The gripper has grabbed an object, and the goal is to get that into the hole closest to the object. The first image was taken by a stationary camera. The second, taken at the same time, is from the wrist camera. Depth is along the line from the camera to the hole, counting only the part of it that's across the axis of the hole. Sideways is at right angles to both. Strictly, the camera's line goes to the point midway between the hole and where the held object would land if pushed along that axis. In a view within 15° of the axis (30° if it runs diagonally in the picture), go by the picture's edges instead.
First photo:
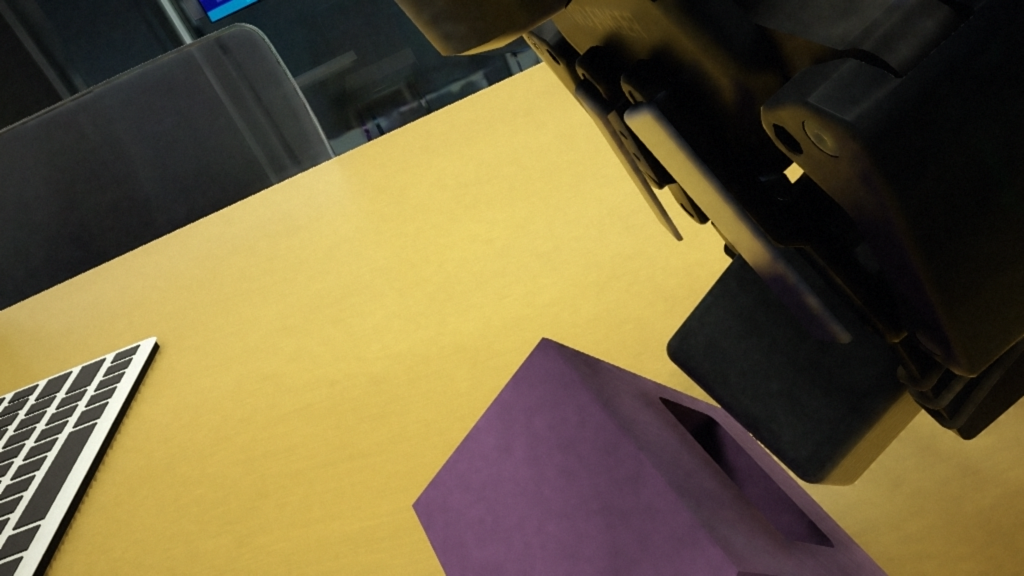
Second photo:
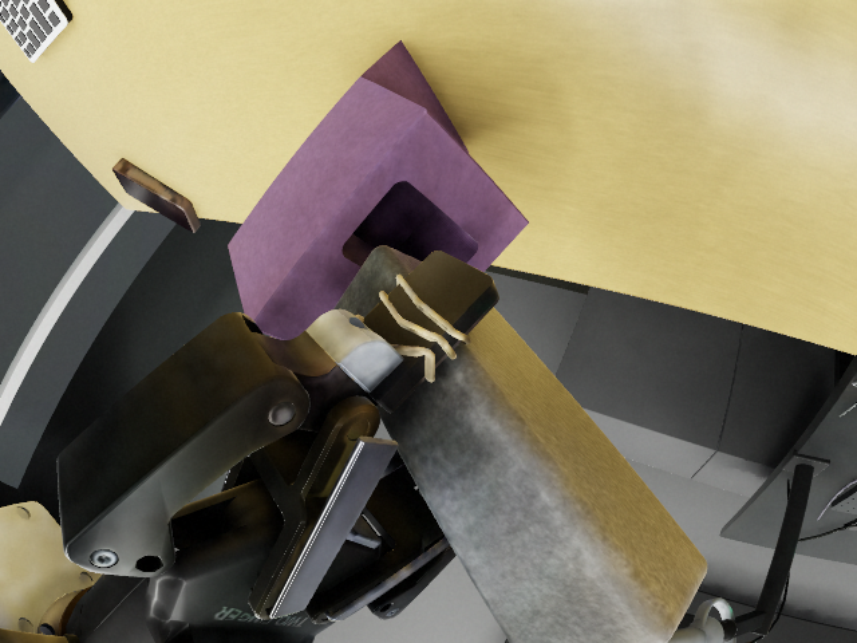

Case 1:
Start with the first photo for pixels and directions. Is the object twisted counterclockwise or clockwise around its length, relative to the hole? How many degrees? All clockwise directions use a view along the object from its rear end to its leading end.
counterclockwise, 7.8 degrees

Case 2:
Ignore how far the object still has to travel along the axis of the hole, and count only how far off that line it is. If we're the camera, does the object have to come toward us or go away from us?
away from us

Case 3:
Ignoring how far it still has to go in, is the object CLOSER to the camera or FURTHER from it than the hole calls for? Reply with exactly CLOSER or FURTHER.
CLOSER

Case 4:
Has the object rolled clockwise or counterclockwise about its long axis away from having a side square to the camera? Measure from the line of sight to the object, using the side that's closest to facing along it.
clockwise

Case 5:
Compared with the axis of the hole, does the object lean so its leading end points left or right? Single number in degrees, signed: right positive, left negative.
1.0

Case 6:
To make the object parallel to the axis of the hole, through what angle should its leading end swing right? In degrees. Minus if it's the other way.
-1.0

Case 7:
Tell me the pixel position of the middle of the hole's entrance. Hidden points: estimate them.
[743, 468]

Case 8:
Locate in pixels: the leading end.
[749, 420]

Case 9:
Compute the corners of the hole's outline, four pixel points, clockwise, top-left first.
[653, 393], [713, 416], [839, 549], [784, 538]

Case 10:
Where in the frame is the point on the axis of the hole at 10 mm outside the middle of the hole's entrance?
[768, 441]

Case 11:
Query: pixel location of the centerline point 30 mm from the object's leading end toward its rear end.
[828, 327]

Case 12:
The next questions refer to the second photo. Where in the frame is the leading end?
[404, 298]

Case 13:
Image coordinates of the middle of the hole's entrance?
[416, 248]

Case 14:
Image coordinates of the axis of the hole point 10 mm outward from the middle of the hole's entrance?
[429, 262]

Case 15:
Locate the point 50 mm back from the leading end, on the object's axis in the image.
[479, 403]

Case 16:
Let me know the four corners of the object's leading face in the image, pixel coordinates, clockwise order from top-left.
[375, 240], [472, 285], [426, 342], [327, 314]

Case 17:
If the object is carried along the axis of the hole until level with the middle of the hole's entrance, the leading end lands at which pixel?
[389, 277]

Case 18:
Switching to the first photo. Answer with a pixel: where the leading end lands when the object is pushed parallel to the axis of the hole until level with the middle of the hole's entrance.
[715, 458]

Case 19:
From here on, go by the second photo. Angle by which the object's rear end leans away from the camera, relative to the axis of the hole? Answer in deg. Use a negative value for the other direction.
-0.7

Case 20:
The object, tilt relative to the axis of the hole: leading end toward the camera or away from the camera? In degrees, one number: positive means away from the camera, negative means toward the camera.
0.7
